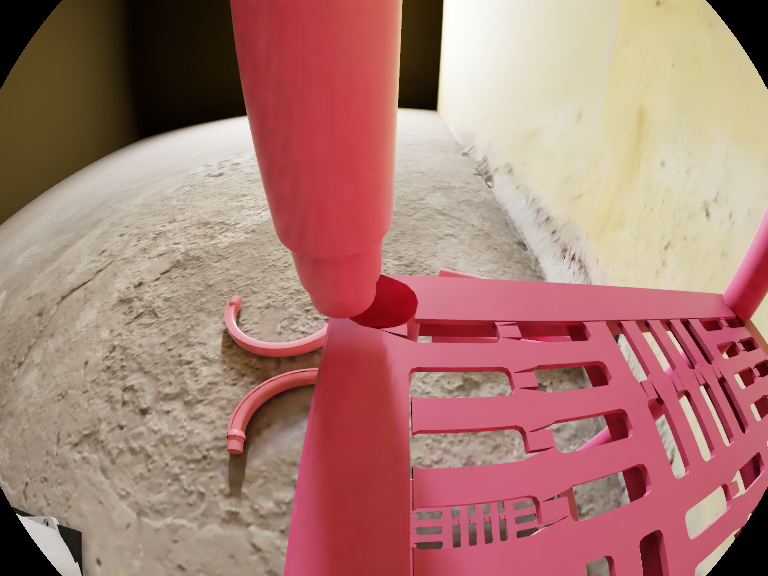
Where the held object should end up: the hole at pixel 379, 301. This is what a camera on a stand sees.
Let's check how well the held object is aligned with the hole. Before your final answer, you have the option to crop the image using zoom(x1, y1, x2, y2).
zoom(160, 0, 590, 430)
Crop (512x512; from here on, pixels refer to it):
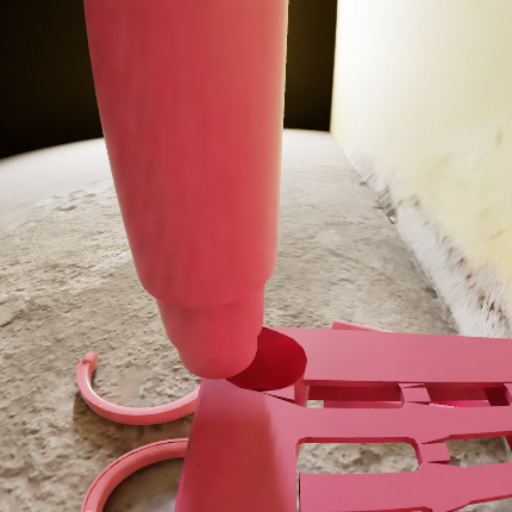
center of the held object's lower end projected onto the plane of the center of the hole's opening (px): [218, 360]
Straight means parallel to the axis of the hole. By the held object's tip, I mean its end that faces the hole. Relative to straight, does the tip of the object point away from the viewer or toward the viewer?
away
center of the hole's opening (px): [261, 358]
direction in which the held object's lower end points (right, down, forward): [-0.02, 0.64, 0.77]
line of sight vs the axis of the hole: 47.9°
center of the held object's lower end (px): [217, 346]
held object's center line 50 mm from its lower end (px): [192, 115]
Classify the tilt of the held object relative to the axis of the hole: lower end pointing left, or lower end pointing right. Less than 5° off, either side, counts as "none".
none
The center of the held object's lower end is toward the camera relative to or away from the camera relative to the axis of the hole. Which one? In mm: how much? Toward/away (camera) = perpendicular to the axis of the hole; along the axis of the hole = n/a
0 mm
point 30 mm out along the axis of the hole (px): [264, 238]
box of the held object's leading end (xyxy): [178, 317, 257, 379]
